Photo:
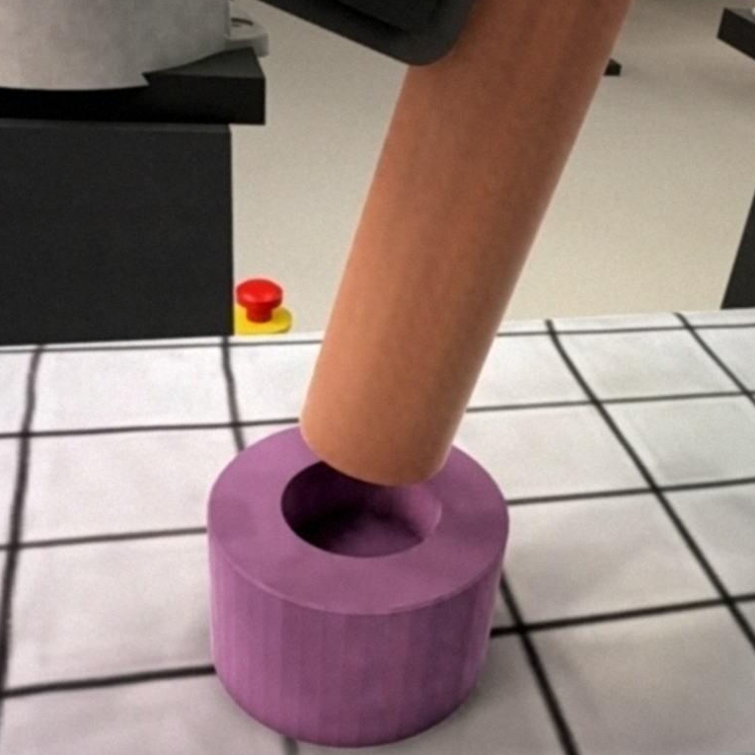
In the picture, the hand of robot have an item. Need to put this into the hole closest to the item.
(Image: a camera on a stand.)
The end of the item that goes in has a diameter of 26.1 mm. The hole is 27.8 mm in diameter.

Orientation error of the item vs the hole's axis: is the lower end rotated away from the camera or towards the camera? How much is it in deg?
4 deg towards

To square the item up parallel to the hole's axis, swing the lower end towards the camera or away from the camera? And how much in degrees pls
4 deg away

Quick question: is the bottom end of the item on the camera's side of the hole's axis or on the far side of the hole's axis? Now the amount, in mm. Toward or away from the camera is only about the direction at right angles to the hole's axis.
4.3 mm to the far side

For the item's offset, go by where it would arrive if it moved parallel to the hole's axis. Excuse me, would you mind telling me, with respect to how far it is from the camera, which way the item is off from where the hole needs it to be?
Too far from the camera

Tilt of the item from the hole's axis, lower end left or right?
left

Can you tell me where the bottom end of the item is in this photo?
(370,444)

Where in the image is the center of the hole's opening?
(361,503)

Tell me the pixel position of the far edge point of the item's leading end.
(372,407)

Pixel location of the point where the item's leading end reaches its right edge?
(441,463)

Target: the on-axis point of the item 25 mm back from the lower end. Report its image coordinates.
(415,318)

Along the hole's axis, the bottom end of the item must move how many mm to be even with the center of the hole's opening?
9.6 mm

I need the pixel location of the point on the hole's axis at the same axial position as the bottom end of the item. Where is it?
(365,459)

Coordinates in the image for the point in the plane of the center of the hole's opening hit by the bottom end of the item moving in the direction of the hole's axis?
(367,488)

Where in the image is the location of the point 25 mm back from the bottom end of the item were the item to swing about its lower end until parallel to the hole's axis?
(381,317)
